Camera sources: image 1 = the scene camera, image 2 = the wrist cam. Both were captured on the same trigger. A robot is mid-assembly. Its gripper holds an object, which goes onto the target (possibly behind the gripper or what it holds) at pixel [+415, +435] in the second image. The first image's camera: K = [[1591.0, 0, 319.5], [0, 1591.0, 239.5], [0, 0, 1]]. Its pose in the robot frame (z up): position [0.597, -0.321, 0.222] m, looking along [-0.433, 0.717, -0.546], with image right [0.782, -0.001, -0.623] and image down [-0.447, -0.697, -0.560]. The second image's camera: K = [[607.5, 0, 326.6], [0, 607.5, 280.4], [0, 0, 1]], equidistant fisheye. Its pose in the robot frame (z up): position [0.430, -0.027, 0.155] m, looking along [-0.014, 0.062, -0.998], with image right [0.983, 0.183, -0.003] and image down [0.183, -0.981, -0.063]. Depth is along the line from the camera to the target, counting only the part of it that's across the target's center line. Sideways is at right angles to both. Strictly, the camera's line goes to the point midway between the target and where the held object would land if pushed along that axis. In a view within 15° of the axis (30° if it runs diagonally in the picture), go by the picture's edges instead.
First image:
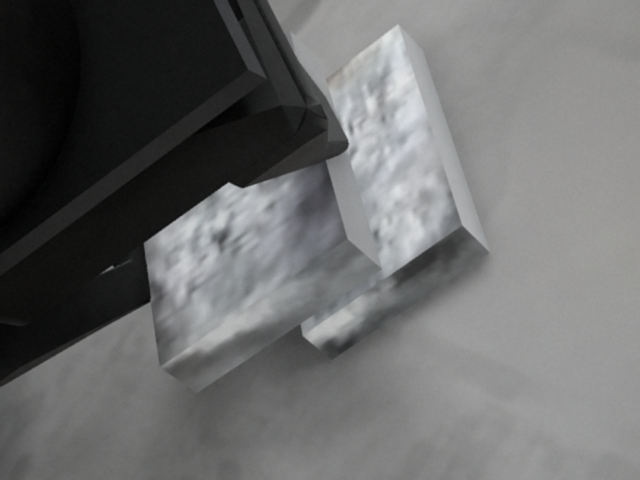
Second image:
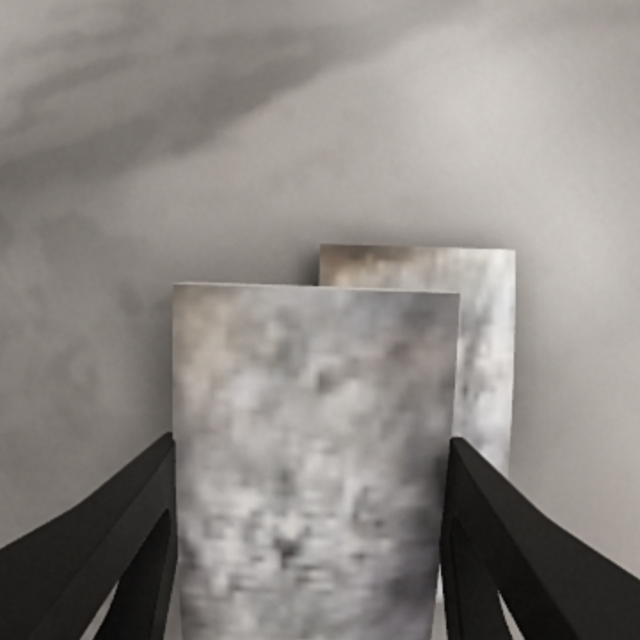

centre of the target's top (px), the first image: [353, 169]
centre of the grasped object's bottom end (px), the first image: [261, 218]
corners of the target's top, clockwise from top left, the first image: [264, 124], [399, 22], [463, 224], [301, 337]
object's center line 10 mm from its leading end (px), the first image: [234, 194]
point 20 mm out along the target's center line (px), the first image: [298, 116]
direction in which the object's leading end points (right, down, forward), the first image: [0.60, 0.51, 0.62]
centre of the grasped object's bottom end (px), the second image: [311, 468]
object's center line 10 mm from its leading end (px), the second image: [310, 485]
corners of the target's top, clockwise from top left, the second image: [318, 242], [516, 248], [497, 600], [309, 604]
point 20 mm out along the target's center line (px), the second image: [430, 455]
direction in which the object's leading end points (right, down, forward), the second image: [-0.01, -0.03, 1.00]
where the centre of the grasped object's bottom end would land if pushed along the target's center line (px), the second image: [312, 459]
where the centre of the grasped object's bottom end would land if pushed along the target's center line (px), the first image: [283, 237]
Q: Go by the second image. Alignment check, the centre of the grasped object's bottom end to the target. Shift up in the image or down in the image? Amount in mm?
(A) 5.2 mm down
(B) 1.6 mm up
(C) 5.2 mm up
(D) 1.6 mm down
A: C
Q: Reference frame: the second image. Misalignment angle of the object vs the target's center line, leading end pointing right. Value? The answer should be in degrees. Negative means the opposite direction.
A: -1
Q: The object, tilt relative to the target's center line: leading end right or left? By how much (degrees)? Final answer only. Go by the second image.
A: left, 1 deg
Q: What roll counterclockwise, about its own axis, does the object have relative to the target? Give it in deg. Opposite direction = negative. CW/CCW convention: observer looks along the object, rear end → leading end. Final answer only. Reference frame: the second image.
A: 0
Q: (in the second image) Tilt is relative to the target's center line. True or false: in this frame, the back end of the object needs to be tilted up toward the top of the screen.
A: True
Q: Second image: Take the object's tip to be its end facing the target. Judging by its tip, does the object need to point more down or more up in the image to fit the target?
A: down
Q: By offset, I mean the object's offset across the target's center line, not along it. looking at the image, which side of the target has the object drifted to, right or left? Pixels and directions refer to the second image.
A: left
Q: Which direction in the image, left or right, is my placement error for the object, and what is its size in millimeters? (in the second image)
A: Left, 21.9 mm
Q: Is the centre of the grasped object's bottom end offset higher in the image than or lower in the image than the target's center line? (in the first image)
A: lower
